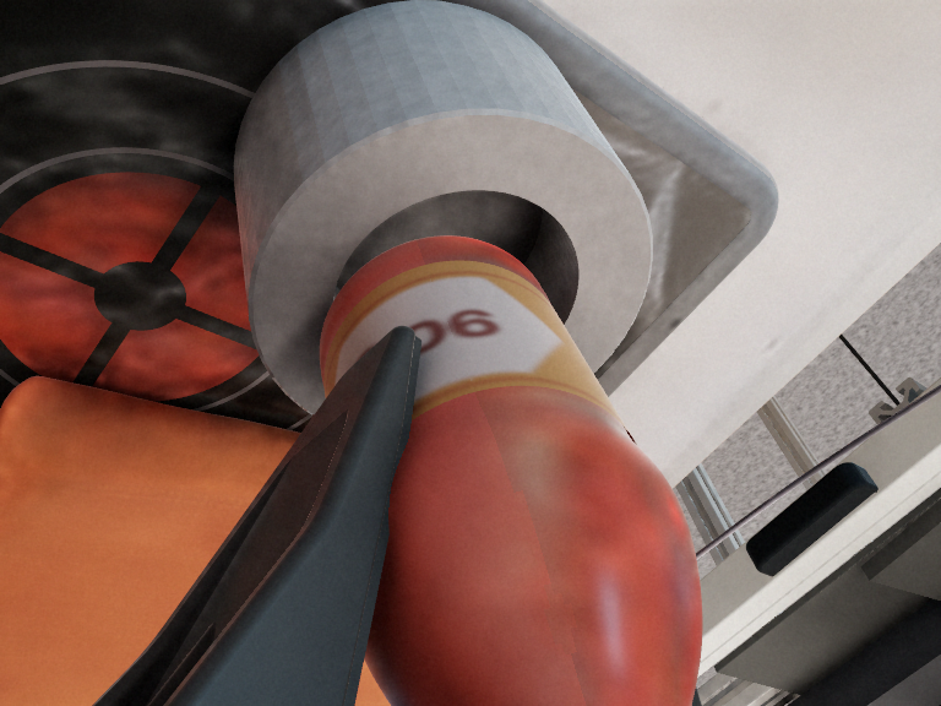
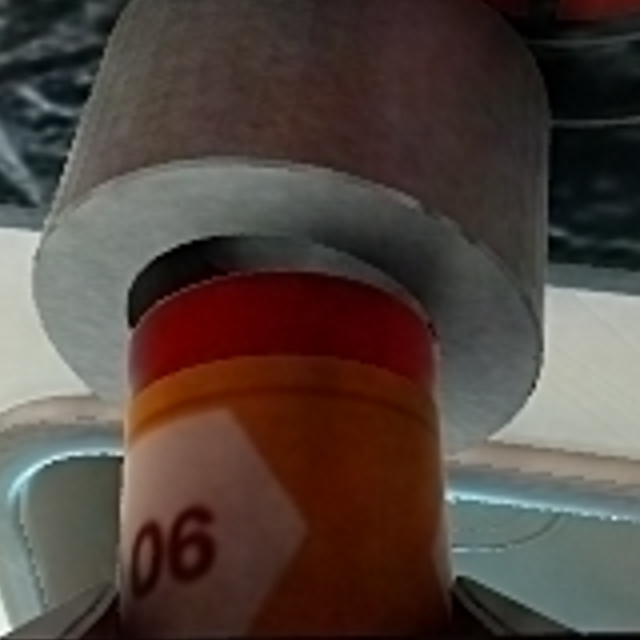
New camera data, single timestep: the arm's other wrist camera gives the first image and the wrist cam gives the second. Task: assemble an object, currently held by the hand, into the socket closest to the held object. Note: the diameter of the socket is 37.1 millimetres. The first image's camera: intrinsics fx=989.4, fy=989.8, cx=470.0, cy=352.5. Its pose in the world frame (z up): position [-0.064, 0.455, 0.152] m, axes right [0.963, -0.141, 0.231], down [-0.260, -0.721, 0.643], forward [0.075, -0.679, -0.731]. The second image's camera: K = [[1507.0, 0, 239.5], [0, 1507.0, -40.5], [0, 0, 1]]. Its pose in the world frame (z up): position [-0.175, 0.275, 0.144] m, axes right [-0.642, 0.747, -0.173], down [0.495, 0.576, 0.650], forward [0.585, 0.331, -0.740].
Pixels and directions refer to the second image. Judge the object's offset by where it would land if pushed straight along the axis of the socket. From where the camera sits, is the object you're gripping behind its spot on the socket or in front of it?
In front

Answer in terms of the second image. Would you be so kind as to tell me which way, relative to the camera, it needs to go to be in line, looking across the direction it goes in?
Away from the camera

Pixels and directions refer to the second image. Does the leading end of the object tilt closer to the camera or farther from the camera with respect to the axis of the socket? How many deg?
7 degrees closer

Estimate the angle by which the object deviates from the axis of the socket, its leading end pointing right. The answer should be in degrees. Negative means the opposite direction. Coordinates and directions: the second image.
-10

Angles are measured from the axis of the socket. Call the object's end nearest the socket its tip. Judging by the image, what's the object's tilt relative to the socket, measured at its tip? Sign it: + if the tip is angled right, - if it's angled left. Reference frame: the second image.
-10°
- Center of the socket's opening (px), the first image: [459, 299]
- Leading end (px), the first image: [437, 340]
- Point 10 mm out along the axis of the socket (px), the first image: [475, 343]
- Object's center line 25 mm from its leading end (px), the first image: [469, 432]
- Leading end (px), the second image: [281, 335]
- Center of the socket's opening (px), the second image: [280, 336]
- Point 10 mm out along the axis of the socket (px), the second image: [266, 410]
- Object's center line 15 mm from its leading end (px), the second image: [283, 465]
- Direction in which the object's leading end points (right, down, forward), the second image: [0.00, -0.76, 0.65]
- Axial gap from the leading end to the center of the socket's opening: 4 mm
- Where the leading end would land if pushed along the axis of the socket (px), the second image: [286, 308]
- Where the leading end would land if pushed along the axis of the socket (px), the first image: [431, 324]
